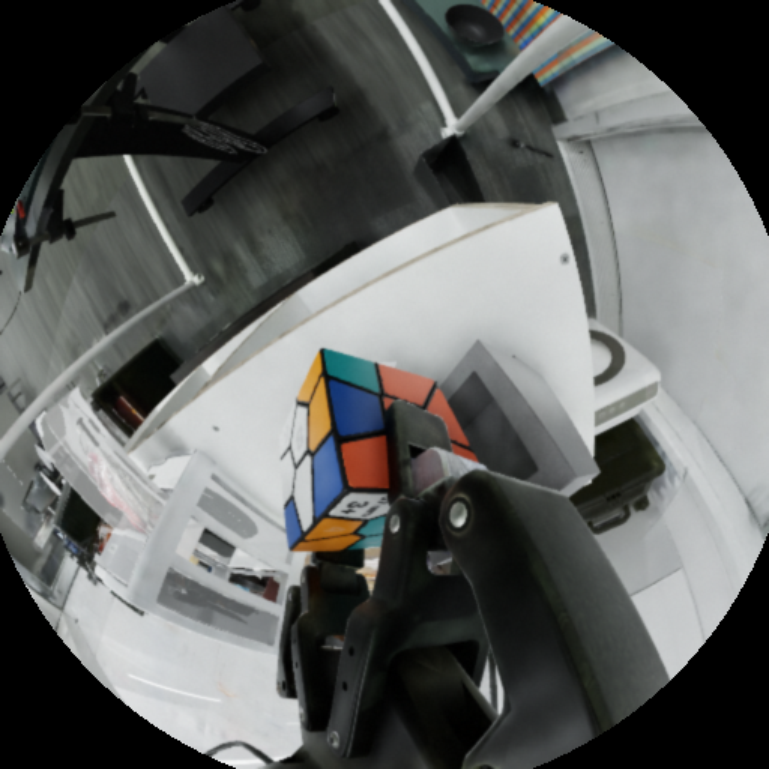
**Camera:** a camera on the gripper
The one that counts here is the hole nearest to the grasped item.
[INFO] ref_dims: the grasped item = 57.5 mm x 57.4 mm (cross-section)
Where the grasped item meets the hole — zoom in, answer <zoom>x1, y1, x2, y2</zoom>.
<zoom>220, 250, 650, 680</zoom>
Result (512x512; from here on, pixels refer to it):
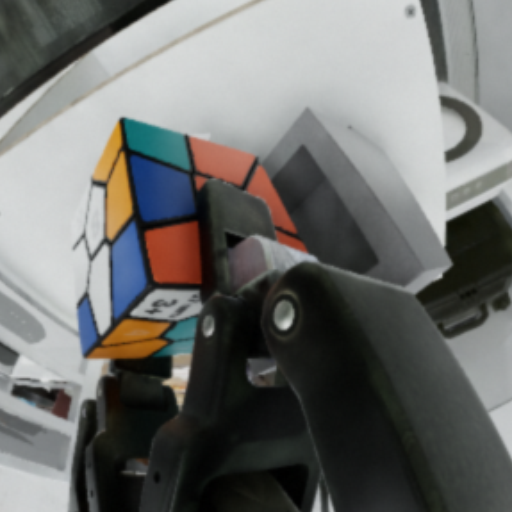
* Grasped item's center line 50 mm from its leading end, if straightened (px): (118, 247)
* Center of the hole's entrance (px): (288, 243)
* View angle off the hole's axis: 41°
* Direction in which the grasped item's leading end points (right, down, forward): [0.83, 0.21, 0.52]
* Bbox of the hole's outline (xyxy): [226, 143, 380, 338]
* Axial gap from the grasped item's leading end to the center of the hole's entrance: 24.2 mm
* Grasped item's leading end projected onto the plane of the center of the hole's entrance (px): (282, 257)
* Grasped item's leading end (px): (240, 256)

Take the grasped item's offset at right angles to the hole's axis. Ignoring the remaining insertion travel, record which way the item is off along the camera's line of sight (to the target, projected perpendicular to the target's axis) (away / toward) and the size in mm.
Away, 3.3 mm

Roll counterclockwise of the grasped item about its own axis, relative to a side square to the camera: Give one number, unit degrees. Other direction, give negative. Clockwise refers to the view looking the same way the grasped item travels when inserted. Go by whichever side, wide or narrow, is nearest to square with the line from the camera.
34
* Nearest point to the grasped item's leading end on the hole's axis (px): (247, 240)

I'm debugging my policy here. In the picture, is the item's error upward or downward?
Downward

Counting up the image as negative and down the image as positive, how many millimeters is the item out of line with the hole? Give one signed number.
+6.1 mm
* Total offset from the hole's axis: 7.0 mm
